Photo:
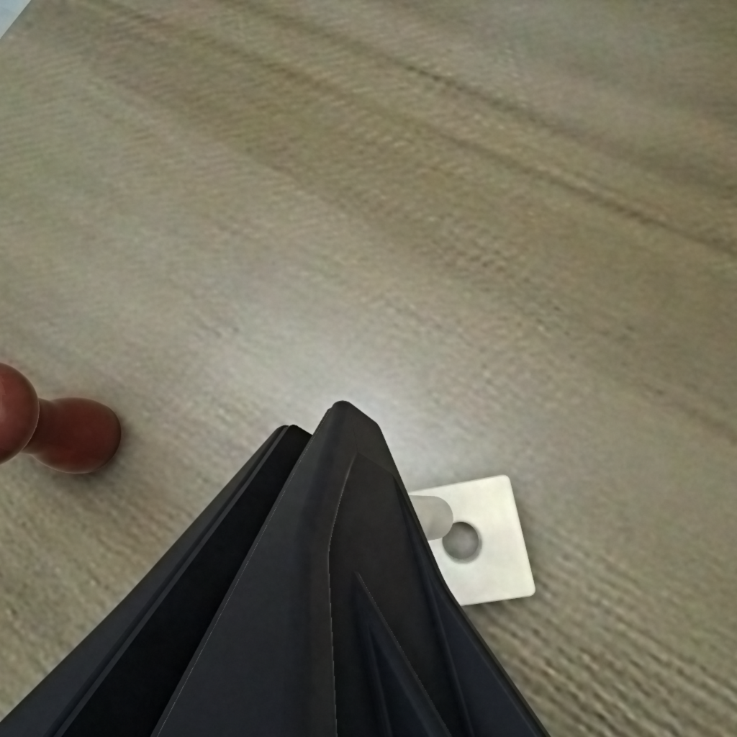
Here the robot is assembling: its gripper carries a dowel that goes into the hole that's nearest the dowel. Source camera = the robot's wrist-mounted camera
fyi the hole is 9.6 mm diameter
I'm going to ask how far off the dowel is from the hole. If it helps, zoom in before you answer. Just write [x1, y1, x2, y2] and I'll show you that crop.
[390, 450, 540, 600]
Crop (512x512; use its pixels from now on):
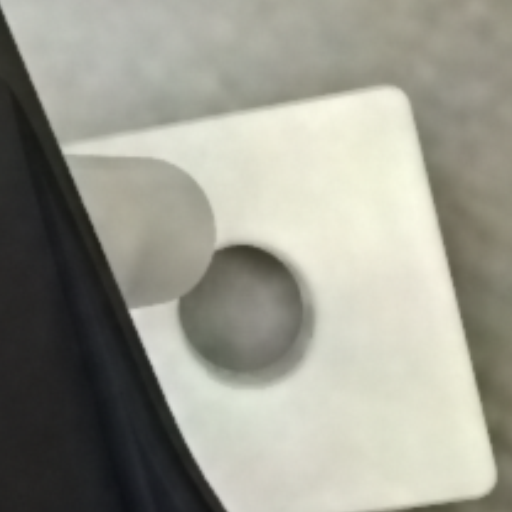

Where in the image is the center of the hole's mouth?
(246, 314)

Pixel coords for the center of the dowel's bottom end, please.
(148, 230)

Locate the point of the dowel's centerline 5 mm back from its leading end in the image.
(122, 232)

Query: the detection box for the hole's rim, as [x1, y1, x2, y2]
[174, 241, 318, 388]

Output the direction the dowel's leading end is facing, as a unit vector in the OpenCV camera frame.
[0.40, 0.21, 0.89]

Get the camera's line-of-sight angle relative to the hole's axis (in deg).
3°

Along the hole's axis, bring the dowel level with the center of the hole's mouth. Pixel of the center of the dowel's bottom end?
(153, 231)

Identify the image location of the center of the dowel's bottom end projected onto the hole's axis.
(258, 329)

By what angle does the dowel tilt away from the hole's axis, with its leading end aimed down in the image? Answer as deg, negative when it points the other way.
-1

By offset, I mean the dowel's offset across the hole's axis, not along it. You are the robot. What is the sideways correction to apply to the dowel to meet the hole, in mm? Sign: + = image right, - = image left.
+6 mm

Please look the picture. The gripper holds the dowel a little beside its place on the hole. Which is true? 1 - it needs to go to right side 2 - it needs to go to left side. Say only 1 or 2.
1

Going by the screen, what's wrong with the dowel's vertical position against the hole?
It's high

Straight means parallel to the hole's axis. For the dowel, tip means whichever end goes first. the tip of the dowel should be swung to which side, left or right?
left

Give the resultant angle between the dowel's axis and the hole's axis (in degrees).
17°
